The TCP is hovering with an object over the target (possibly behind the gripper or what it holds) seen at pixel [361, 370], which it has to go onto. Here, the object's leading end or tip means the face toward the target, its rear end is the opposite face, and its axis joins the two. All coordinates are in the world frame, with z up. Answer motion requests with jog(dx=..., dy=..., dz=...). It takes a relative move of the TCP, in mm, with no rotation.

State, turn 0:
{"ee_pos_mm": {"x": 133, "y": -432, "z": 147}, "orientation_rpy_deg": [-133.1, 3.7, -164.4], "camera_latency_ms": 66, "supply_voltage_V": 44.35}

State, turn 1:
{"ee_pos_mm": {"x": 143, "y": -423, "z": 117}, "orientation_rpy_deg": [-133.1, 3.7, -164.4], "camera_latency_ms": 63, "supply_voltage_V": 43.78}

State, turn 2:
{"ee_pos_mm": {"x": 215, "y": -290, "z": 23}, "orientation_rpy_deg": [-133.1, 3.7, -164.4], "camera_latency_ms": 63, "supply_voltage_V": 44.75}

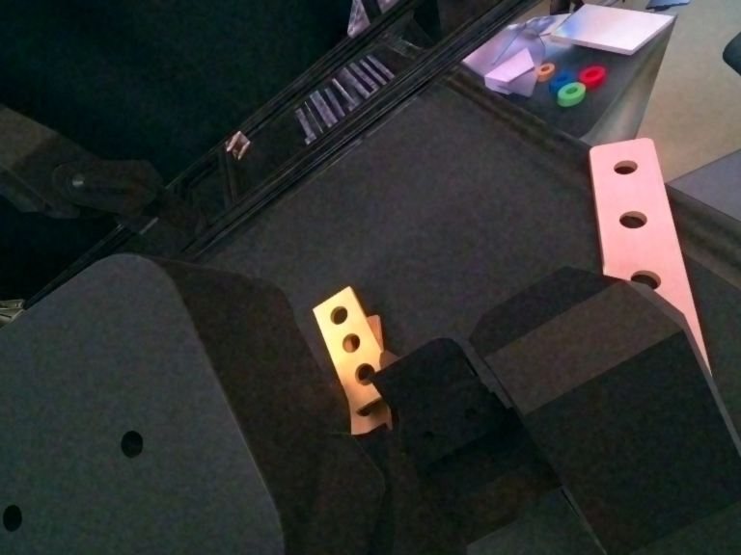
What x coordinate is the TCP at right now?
215
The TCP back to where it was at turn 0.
jog(dx=-82, dy=-142, dz=124)
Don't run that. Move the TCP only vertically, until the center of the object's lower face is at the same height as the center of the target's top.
jog(dx=0, dy=0, dz=-15)
